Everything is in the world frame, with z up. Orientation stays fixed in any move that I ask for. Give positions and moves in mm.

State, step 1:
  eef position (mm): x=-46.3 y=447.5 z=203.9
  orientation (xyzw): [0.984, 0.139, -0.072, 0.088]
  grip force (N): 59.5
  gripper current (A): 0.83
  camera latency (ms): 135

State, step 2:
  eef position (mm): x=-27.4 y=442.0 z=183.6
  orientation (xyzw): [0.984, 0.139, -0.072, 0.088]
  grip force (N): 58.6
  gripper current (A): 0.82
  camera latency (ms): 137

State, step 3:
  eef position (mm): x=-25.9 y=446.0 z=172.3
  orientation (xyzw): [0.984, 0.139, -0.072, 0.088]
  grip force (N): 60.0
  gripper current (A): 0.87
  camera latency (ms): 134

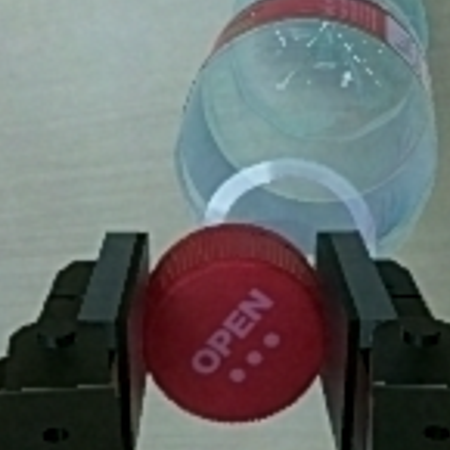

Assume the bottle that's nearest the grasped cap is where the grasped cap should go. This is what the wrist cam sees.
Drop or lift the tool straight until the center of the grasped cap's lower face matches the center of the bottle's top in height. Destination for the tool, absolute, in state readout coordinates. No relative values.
x=-25.9 y=446.0 z=149.6

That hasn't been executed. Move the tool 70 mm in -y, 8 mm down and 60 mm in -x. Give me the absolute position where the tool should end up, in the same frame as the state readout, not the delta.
x=-85.9 y=376.0 z=164.3

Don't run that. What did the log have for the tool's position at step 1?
x=-46.3 y=447.5 z=203.9
